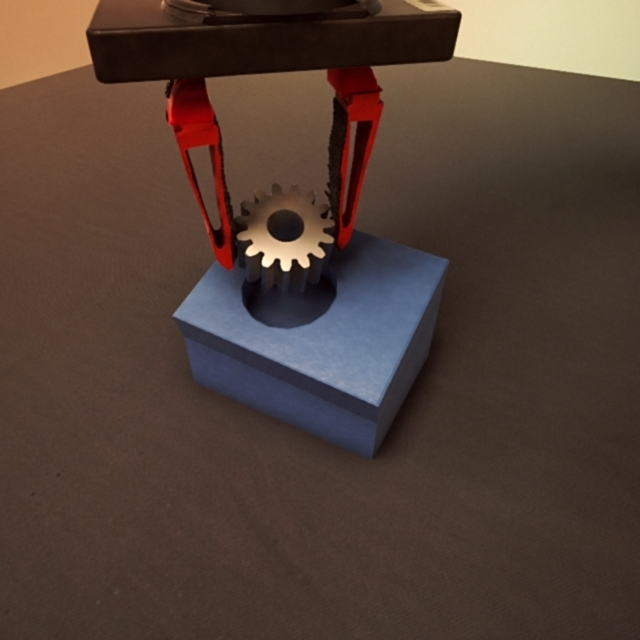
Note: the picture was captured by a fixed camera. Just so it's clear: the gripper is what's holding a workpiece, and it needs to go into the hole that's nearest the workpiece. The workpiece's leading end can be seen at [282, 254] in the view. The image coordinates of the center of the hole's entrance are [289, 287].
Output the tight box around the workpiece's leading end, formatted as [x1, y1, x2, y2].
[236, 215, 327, 296]
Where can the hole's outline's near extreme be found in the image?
[297, 327]
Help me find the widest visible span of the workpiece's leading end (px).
92 px
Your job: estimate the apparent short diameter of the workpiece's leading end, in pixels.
81 px
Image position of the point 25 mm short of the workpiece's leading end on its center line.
[285, 225]
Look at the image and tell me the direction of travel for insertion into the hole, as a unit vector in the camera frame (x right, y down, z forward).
[0.07, 0.54, 0.84]
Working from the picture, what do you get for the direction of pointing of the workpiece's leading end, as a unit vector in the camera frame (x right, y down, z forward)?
[-0.12, 0.35, 0.93]
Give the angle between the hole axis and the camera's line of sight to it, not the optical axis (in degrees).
37.6 deg
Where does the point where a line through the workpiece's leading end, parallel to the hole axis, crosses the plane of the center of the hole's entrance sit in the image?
[284, 264]
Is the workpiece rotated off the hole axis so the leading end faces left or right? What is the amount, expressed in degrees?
Left, 8.2 deg
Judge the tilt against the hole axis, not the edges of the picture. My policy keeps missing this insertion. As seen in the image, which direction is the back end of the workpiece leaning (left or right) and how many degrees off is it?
Right, 8.2 degrees
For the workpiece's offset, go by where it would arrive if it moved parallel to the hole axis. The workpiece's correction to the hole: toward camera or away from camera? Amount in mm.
Toward camera, 14 mm.
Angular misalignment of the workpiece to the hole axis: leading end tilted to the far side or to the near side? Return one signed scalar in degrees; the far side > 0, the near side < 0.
14.6
